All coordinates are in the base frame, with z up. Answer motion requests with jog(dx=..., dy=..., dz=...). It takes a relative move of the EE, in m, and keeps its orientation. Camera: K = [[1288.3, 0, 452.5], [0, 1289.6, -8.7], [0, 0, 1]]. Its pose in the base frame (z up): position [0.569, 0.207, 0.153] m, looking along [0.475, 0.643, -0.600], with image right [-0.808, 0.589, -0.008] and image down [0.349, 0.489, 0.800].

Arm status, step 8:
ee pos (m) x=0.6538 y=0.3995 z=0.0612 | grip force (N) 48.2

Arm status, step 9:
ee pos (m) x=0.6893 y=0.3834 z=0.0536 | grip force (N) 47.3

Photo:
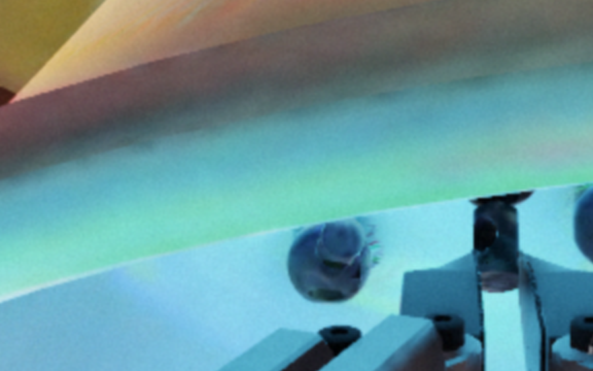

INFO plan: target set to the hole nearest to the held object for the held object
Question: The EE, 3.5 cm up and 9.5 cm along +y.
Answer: jog(dx=0.0000, dy=0.0950, dz=0.0350)
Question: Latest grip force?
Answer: 47.3 N
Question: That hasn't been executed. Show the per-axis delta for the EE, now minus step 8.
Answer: x=0.0355 y=-0.0161 z=-0.0076
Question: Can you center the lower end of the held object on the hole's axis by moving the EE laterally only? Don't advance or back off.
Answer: jog(dx=-0.0003, dy=0.0001, dz=0.0000)
